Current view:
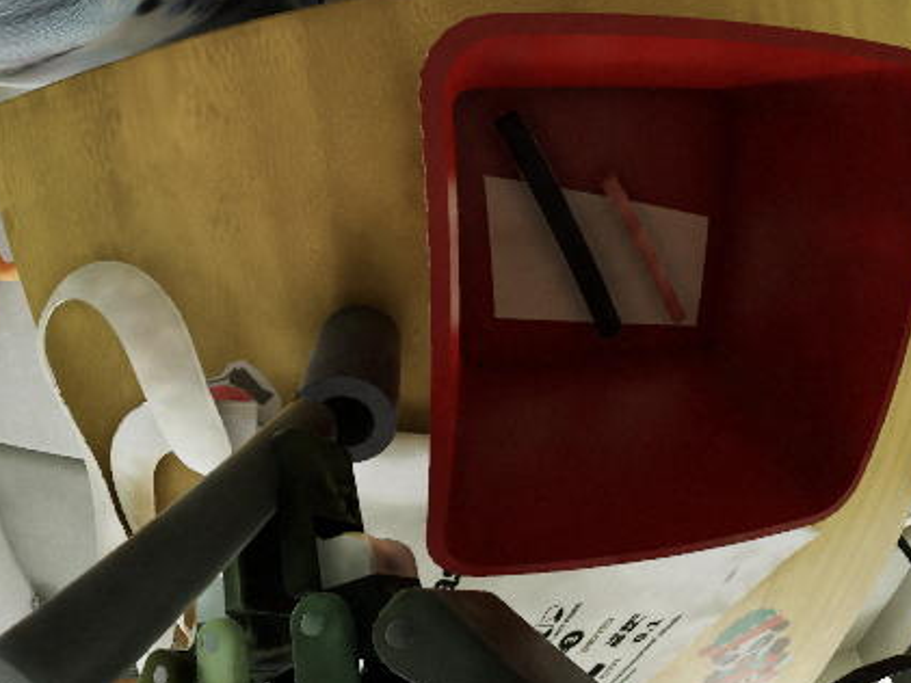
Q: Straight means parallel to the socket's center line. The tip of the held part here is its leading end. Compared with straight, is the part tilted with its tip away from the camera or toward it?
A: It's tilted with its tip away from the camera.
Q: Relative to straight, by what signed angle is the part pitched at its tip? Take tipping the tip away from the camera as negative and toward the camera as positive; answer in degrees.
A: -7°
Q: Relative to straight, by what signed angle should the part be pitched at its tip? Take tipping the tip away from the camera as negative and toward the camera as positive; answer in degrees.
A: +7°
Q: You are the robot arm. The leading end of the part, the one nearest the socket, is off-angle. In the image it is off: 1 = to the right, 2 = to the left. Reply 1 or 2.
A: 1
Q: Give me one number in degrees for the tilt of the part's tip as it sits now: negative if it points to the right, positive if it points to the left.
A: -13°
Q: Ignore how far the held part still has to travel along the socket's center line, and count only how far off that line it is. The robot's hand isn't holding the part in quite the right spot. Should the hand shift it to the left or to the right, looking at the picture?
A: It should shift it to the right.
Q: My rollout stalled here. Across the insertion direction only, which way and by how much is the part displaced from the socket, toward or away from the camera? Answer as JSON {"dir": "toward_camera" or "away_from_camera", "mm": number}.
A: {"dir": "toward_camera", "mm": 7}
